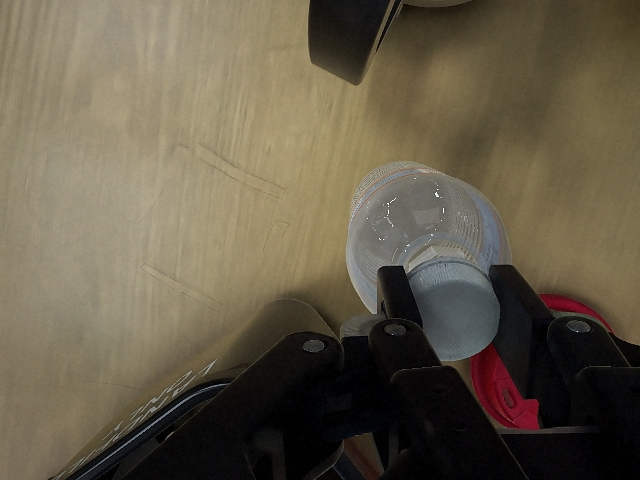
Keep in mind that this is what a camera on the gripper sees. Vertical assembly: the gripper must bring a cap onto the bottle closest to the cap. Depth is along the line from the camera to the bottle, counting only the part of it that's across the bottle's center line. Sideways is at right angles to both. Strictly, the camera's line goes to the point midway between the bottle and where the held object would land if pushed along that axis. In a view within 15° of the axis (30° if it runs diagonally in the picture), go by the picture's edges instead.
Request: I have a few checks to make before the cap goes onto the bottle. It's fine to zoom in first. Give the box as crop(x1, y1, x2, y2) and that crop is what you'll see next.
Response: crop(370, 230, 520, 380)
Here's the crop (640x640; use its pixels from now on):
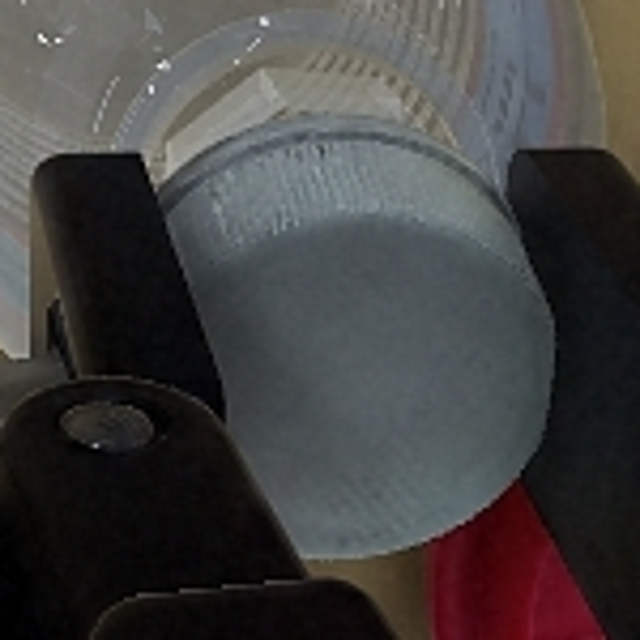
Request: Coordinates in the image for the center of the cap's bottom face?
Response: (315, 296)
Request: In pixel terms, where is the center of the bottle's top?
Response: (320, 240)
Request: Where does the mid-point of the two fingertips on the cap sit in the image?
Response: (313, 277)
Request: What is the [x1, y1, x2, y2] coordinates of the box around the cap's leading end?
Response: [107, 111, 526, 467]
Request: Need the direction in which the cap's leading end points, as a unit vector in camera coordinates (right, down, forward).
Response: [0.01, -0.43, 0.90]
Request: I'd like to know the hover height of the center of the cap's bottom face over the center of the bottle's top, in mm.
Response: 11.4 mm
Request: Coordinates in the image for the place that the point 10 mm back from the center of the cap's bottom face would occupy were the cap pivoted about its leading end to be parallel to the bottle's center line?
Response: (338, 338)
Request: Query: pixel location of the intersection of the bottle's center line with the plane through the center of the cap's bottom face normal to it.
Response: (345, 282)
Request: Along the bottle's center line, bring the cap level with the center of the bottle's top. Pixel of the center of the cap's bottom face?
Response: (292, 253)
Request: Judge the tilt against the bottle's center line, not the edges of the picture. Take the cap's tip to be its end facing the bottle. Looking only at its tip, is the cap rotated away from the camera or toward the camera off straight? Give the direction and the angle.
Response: Toward the camera, 15°
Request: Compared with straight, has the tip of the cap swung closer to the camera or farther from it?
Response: closer
